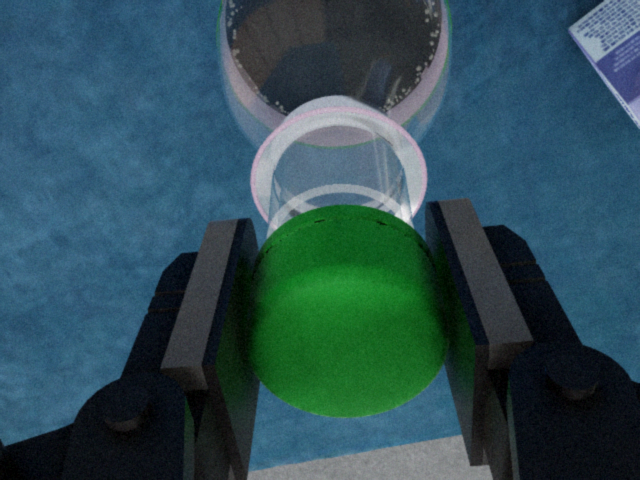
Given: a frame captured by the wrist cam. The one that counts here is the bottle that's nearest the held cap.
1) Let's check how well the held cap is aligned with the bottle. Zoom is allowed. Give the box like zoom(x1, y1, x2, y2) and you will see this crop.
zoom(210, 120, 540, 450)
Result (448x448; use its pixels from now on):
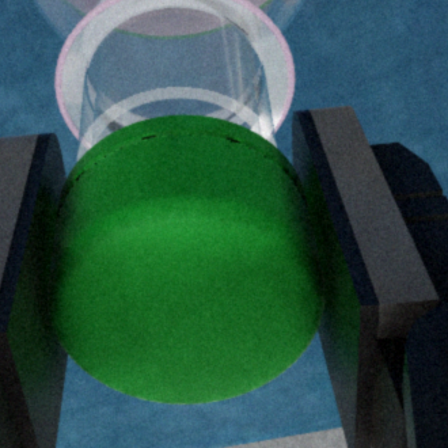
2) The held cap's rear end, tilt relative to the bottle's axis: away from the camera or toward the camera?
Toward
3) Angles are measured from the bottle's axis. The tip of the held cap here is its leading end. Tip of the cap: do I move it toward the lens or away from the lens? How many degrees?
Toward the lens, 7°
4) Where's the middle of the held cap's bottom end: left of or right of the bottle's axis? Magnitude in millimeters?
Right, 0.4 mm
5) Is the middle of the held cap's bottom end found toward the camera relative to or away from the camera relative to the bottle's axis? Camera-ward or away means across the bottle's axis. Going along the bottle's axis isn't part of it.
Away
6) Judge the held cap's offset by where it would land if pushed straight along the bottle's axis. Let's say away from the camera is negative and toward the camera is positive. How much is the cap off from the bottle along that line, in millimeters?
-4.9 mm
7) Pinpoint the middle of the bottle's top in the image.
(177, 169)
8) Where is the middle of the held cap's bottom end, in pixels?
(181, 221)
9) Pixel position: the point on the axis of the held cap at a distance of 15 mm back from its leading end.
(185, 306)
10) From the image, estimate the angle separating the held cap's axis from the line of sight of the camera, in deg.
38°
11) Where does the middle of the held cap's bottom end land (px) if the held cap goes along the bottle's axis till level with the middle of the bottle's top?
(181, 198)
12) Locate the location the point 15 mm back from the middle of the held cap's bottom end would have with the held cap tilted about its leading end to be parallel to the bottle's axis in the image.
(185, 318)
